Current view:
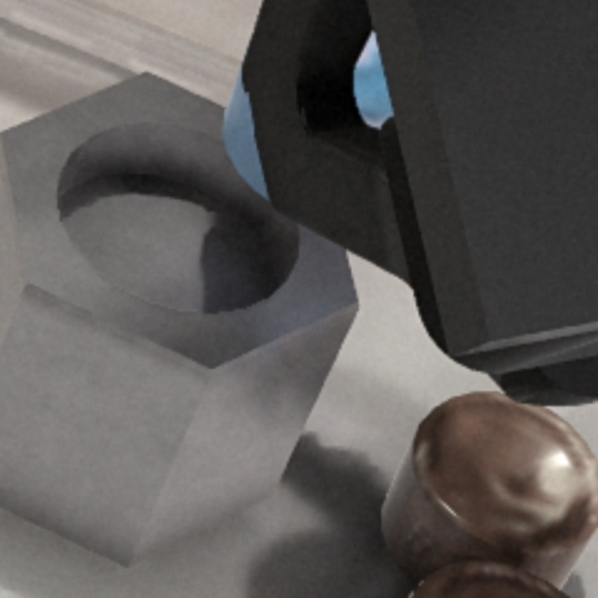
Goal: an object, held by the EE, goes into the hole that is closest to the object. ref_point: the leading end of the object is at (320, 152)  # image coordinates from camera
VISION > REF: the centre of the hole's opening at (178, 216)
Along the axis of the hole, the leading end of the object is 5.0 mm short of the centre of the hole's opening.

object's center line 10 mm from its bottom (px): (351, 78)
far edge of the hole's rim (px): (214, 135)
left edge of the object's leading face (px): (224, 113)
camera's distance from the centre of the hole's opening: 41.6 cm
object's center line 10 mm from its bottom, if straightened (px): (353, 78)
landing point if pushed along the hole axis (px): (304, 189)
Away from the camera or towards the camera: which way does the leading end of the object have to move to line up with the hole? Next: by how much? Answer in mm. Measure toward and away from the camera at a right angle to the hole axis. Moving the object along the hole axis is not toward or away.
towards, 9.8 mm
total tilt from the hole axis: 0.9°
